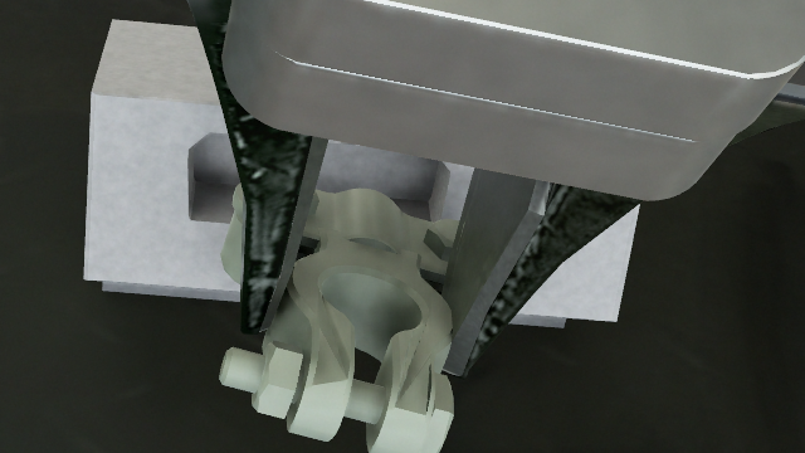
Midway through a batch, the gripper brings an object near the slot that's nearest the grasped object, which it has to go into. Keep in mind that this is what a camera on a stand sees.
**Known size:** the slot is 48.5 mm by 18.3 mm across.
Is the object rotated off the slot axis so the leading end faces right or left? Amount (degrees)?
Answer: Right, 1.0 degrees
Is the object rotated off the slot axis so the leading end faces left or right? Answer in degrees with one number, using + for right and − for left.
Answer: 1.0
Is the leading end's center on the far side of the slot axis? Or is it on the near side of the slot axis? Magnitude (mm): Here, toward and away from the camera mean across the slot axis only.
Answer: Far side, 1.1 mm
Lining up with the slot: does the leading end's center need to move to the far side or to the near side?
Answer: Near side
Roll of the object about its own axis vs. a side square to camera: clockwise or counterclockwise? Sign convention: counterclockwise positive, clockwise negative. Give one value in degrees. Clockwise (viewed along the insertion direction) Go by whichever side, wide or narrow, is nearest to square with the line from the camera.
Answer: -18.7
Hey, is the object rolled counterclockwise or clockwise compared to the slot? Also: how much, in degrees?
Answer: Clockwise, 11.6 degrees
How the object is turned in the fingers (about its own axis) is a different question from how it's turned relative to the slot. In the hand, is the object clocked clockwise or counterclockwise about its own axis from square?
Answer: Clockwise
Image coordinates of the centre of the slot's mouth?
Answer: x=317, y=186
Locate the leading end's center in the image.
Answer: x=359, y=228
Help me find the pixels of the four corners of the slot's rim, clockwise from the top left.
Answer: x=189, y=130, x=453, y=153, x=440, y=241, x=183, y=219
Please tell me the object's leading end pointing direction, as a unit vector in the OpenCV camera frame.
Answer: [-0.03, -0.46, 0.89]
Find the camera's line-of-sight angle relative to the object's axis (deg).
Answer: 27.3 degrees
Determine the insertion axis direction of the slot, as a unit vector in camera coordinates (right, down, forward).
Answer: [-0.05, -0.45, 0.89]
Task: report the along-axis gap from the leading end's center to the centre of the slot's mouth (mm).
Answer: 15.5 mm
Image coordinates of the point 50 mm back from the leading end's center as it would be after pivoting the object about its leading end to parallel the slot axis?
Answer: x=367, y=376
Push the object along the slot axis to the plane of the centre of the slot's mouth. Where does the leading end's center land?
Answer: x=357, y=191
